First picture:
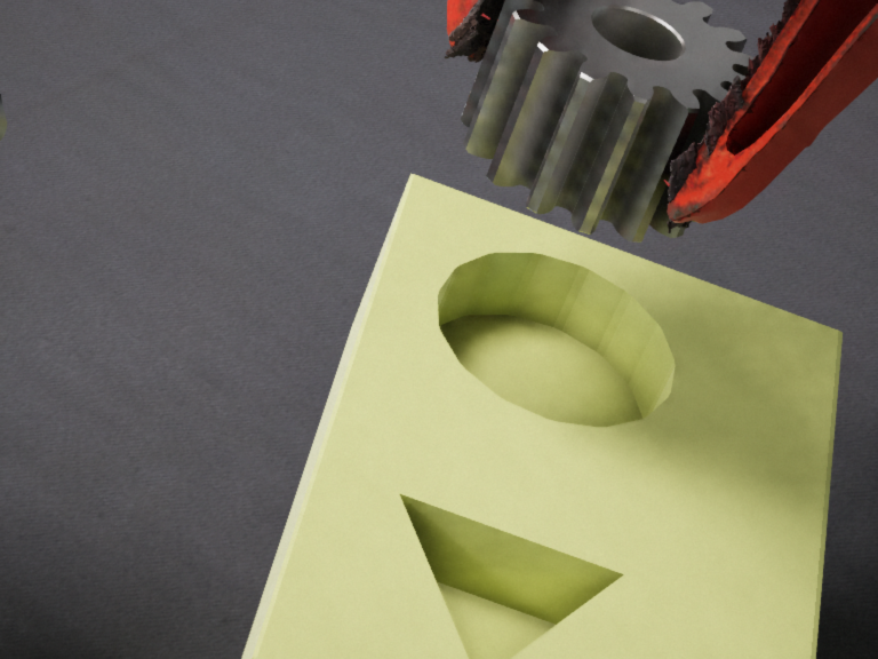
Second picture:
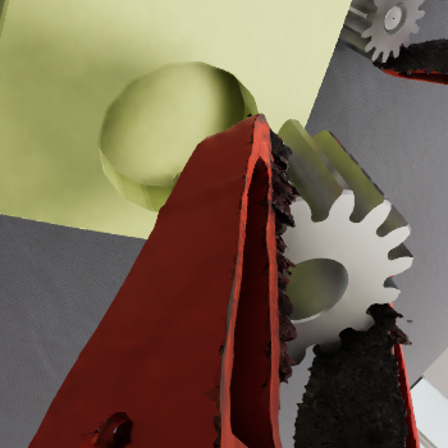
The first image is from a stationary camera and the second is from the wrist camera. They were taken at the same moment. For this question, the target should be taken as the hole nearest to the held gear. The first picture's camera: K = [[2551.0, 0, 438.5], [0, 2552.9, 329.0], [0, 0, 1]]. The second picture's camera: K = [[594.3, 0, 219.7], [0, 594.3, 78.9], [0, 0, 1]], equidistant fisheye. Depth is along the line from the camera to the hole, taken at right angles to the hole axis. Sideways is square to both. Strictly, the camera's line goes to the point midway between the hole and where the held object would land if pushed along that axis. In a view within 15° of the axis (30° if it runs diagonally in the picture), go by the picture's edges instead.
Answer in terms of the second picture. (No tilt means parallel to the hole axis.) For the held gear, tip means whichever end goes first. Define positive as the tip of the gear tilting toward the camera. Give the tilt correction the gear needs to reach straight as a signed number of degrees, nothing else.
-3.9
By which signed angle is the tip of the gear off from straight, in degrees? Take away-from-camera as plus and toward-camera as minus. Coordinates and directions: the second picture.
-3.9°
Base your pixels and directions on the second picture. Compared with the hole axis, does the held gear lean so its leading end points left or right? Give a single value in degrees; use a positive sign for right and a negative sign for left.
3.2
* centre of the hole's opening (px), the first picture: (556, 336)
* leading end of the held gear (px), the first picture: (584, 163)
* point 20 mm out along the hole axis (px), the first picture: (596, 250)
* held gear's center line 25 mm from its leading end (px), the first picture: (637, 33)
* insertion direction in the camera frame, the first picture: [-0.30, 0.72, 0.62]
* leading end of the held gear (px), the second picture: (263, 209)
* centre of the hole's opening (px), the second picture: (182, 141)
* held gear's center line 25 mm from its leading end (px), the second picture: (306, 291)
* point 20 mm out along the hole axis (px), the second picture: (200, 177)
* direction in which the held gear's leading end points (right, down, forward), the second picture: [-0.25, -0.40, 0.88]
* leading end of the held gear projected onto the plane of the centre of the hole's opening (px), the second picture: (215, 135)
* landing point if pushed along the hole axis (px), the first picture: (509, 332)
